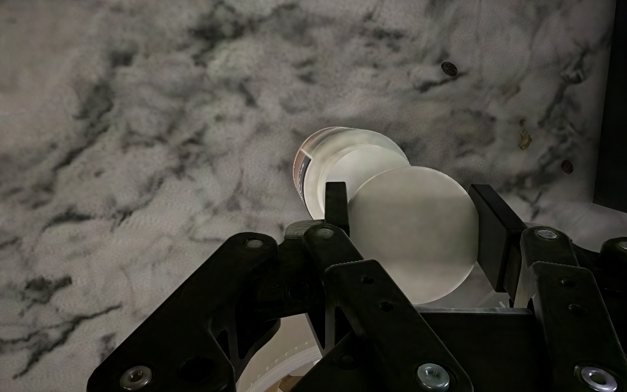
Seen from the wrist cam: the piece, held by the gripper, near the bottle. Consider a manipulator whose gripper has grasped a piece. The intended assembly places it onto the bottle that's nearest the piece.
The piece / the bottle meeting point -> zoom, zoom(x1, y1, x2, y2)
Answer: zoom(290, 100, 520, 330)
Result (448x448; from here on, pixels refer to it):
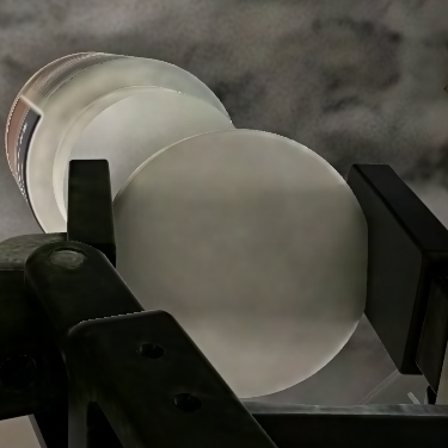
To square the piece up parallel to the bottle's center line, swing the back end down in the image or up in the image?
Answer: down
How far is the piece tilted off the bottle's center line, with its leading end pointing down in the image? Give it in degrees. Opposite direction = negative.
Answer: +8.1
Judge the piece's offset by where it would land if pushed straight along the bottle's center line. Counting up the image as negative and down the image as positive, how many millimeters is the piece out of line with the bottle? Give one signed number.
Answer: +8 mm
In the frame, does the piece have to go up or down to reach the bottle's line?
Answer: It has to go up in the frame.
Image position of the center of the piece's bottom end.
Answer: [226, 258]
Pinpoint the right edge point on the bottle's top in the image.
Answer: [253, 185]
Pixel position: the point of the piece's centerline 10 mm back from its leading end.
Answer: [237, 264]
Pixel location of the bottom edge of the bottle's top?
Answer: [156, 281]
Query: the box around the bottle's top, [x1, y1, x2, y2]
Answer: [62, 90, 253, 281]
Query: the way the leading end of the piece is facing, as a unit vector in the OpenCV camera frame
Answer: [0.01, -0.03, 1.00]
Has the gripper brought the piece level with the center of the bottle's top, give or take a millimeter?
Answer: no
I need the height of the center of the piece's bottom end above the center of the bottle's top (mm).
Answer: 28 mm
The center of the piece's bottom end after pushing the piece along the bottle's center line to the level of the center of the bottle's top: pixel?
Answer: [186, 226]
